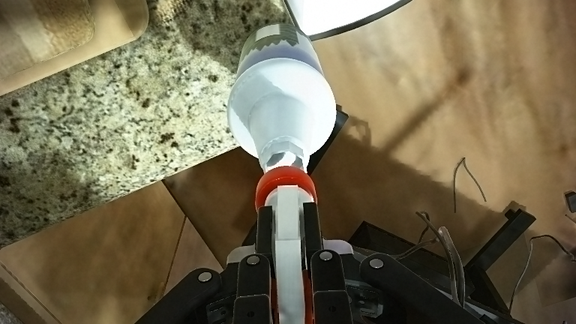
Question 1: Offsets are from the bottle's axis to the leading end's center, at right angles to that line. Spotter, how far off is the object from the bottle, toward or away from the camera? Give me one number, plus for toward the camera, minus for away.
-2 mm
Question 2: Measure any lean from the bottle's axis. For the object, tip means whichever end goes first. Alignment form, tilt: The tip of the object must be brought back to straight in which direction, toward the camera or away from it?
The tip must be brought back 8° toward the camera.
